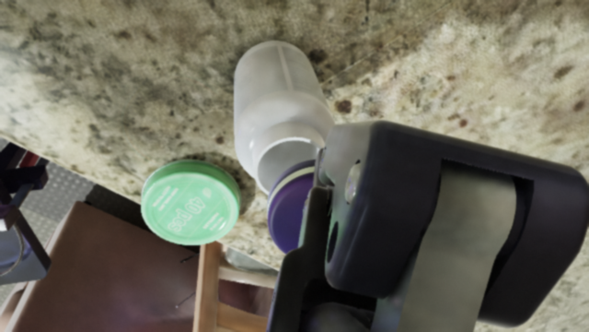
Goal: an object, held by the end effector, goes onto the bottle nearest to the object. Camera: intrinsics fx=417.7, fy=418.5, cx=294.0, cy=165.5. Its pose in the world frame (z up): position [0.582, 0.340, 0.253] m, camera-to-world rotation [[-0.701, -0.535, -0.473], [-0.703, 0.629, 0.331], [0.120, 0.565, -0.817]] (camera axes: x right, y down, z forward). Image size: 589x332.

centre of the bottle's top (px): [292, 170]
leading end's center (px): [317, 203]
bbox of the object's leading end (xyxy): [267, 158, 366, 243]
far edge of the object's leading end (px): [325, 242]
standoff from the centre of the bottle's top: 21.8 mm
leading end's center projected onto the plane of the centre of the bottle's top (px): [309, 172]
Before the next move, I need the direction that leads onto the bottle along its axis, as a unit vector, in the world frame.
[0.00, 0.00, -1.00]
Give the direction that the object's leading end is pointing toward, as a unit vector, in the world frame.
[-0.14, 0.05, -0.99]
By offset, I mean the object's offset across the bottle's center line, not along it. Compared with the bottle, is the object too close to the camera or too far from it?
Too far
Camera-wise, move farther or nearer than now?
Nearer
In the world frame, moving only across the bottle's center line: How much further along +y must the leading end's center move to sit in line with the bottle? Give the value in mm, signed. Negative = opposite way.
4.3
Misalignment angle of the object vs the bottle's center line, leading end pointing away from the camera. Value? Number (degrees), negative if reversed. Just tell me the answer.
8
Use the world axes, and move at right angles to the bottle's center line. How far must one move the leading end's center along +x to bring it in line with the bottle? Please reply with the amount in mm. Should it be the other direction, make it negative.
6.2
